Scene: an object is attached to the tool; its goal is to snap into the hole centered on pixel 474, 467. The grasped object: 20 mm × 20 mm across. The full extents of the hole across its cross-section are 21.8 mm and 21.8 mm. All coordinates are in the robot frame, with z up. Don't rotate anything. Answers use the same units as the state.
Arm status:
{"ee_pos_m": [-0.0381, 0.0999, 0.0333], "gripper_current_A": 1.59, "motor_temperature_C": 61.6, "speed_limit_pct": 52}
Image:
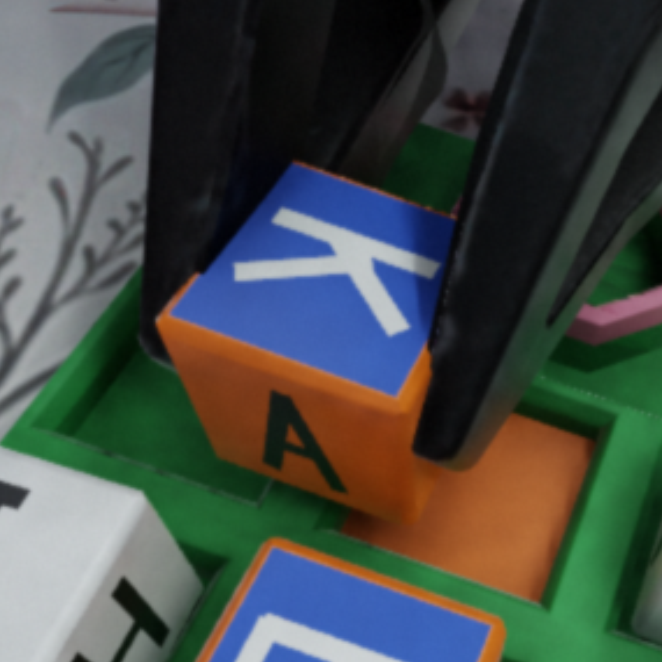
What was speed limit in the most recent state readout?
52%

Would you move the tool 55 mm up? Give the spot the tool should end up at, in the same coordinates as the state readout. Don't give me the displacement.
[-0.0381, 0.0999, 0.0883]

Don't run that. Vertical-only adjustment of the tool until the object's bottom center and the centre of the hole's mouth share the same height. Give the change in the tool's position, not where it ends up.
[0.0000, 0.0000, -0.0053]
